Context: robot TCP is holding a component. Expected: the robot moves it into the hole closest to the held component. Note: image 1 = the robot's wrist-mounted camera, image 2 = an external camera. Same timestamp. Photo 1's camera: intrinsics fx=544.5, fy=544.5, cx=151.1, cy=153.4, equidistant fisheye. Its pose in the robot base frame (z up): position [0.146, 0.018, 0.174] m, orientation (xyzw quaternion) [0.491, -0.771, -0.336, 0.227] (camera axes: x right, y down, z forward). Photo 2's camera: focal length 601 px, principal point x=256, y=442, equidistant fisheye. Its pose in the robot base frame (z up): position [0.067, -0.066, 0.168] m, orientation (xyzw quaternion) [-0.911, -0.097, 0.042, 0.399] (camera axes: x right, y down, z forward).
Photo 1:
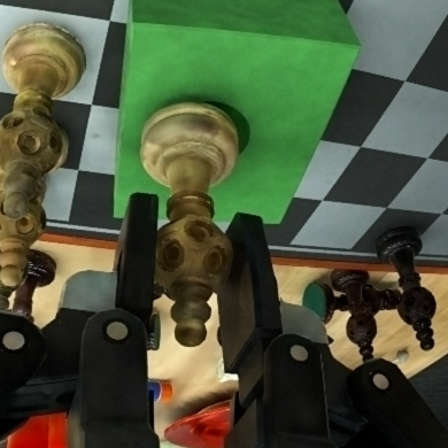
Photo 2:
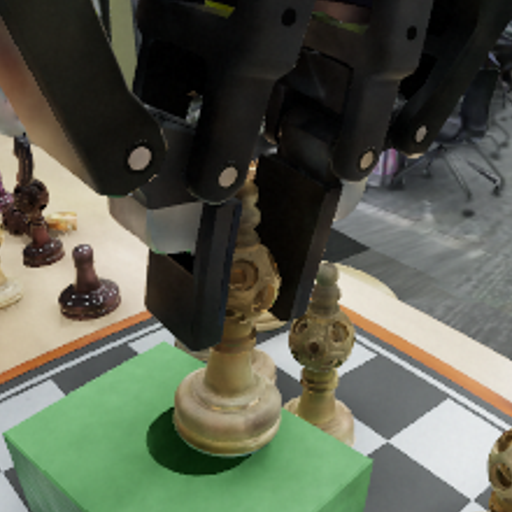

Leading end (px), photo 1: x=189, y=135
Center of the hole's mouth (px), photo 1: x=200, y=137
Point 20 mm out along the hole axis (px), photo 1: x=205, y=187
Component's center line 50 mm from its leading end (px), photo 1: x=192, y=279
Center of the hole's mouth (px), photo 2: x=202, y=435
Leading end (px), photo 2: x=226, y=423
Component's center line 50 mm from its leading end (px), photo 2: x=234, y=253
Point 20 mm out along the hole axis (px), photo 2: x=197, y=377
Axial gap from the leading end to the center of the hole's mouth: 4.6 mm
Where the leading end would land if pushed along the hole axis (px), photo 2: x=227, y=435
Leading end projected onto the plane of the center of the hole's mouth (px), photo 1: x=188, y=124
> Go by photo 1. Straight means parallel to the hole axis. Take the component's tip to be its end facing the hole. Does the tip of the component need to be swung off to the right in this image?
No.
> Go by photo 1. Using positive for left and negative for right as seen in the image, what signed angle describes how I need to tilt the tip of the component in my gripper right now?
3°
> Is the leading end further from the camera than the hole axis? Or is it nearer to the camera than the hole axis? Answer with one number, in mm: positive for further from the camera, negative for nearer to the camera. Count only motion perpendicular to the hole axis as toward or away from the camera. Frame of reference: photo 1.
-6.3
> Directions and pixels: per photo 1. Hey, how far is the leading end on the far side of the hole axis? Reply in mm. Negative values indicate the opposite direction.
-6.3
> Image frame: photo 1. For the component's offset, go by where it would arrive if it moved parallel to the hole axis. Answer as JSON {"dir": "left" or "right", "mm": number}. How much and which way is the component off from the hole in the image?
{"dir": "left", "mm": 3.2}
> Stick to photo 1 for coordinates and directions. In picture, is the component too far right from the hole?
No
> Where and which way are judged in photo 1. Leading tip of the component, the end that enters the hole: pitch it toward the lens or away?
Toward the lens
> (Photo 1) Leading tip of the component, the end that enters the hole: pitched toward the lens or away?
Away
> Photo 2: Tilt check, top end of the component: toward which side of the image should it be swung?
Left
